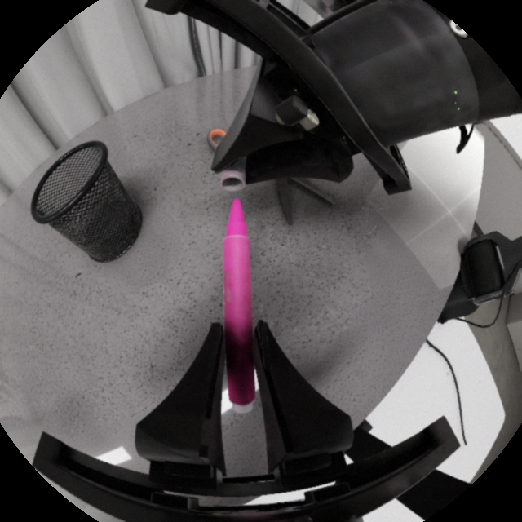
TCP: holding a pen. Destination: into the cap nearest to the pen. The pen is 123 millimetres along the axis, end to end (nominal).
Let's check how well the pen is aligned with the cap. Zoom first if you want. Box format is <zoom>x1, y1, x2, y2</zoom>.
<zoom>180, 150, 280, 250</zoom>
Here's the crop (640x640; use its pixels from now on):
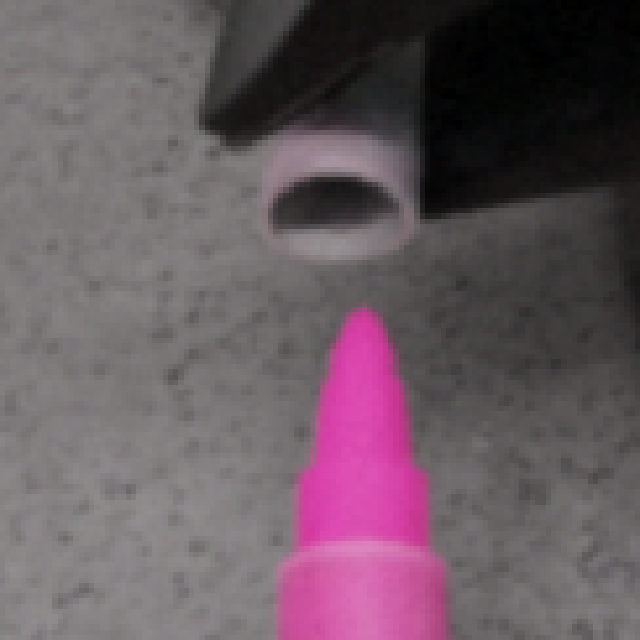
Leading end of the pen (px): (362, 311)
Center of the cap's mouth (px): (335, 218)
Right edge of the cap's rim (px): (403, 220)
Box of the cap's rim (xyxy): [269, 174, 402, 258]
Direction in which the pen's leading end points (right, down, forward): [-0.03, -0.98, 0.18]
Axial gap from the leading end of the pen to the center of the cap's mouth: 7.5 mm
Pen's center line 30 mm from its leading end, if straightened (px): (354, 605)
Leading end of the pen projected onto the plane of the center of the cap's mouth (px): (365, 248)
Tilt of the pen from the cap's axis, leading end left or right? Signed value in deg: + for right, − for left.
-1
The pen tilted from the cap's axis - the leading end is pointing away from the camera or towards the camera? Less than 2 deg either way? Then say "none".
Towards
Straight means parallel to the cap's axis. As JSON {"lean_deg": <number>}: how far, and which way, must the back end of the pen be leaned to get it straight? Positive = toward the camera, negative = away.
{"lean_deg": 8}
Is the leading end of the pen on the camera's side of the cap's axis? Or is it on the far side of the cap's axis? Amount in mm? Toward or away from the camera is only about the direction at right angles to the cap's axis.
Far side, 4.6 mm
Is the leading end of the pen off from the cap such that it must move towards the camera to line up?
Yes
